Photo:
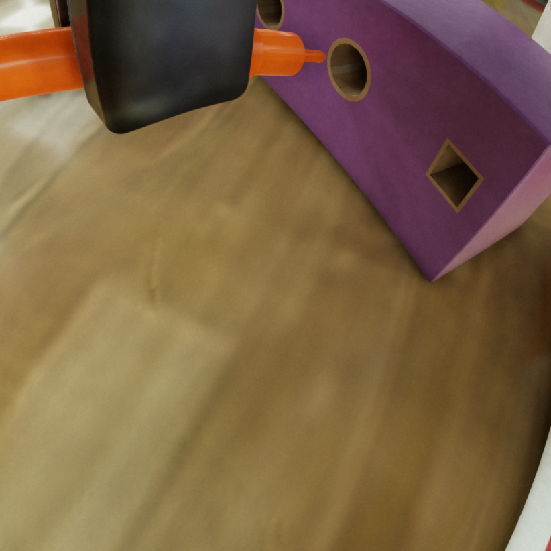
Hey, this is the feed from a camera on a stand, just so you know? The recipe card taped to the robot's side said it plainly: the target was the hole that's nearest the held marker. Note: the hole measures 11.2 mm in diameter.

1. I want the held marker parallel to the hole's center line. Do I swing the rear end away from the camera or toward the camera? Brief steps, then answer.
If it were straight, the held marker would be seen about 52° from end-on
It's seen about 42° from end-on
Its rear end leans 52 - 42 = 10° toward the camera, so its leading end points away from the camera
Final answer: away
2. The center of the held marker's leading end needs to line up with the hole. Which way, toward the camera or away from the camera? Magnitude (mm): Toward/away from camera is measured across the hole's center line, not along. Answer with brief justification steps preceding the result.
Leading end at (323, 56), hole at (347, 69)
Gap along the axis ≈ 3.4 mm
Pushed straight in, it lands at (336, 55)
Its miss has a component of 8.6 px away from the camera
Scale that way ≈ 3.05 px/mm
Offset = 8.6 / 3.05 = 2.8 mm
Final answer: toward, 2.8 mm
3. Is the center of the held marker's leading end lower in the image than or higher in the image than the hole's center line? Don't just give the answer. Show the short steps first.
Leading end at (323, 56), hole at (347, 69)
Gap along the axis ≈ 3.4 mm
Pushed straight in, it lands at (336, 55)
Its miss has a component of 16.1 px up in the image
Scale that way ≈ 4.77 px/mm
Offset = 16.1 / 4.77 = 3.4 mm
Final answer: higher
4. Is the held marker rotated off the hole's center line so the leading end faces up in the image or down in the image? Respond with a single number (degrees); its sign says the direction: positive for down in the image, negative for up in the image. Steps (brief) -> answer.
Leading end at (323, 56)
50 mm back along its center line: (73, 60)
If it were straight, that would be at (74, 115)
The difference has a component of 48.0 px up in the image
At about 6.28 px/mm, that's 48.0 / 6.28 = 7.6 mm
Its rear end leans asin(7.6 / 50) = 9° that way, so its leading end points down in the image
Final answer: 9
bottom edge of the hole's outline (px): (353, 96)
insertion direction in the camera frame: [0.91, -0.35, 0.21]
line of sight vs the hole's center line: 50°
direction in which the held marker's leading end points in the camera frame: [0.86, -0.27, 0.43]
